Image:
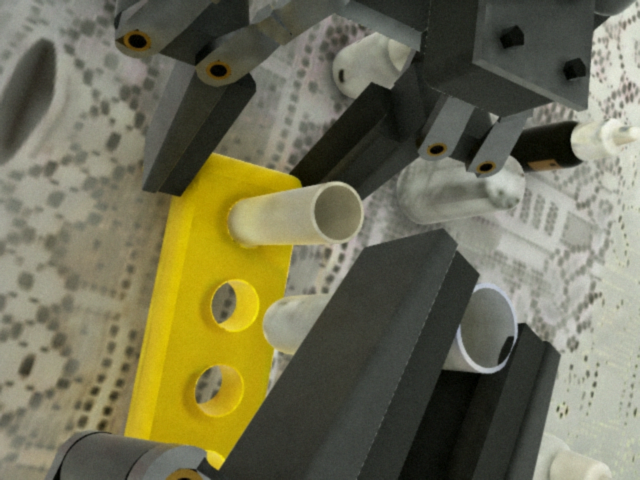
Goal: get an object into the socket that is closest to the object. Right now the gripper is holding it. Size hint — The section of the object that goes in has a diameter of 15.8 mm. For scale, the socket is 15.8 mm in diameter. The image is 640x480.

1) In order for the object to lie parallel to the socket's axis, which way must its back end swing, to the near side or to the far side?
near side

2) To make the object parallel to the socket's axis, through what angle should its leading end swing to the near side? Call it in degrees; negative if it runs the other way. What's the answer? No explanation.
-2.7

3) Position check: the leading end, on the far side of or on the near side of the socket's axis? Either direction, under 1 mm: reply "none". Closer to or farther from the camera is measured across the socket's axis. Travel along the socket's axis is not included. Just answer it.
far side

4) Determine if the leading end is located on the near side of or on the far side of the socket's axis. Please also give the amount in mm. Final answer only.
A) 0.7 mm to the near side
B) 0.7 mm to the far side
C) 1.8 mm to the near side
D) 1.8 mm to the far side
D

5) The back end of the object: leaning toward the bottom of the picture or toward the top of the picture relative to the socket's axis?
up

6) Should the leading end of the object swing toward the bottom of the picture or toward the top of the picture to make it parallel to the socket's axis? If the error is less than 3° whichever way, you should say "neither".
up

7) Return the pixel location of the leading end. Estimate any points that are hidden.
[280, 324]

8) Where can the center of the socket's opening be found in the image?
[235, 305]

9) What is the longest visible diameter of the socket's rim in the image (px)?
50

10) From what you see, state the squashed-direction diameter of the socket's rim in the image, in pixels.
45

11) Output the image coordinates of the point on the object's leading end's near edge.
[260, 320]

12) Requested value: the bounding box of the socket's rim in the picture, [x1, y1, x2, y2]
[211, 280, 258, 330]

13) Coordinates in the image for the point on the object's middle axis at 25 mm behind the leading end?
[331, 325]

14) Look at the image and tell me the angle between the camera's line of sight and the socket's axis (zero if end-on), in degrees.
23.6

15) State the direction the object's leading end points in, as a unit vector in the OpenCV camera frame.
[-0.56, 0.10, 0.82]

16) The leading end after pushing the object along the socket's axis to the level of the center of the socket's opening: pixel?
[238, 315]

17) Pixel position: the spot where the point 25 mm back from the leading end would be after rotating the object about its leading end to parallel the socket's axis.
[325, 335]

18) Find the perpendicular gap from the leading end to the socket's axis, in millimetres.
3.3

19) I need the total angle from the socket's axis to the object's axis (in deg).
6.7
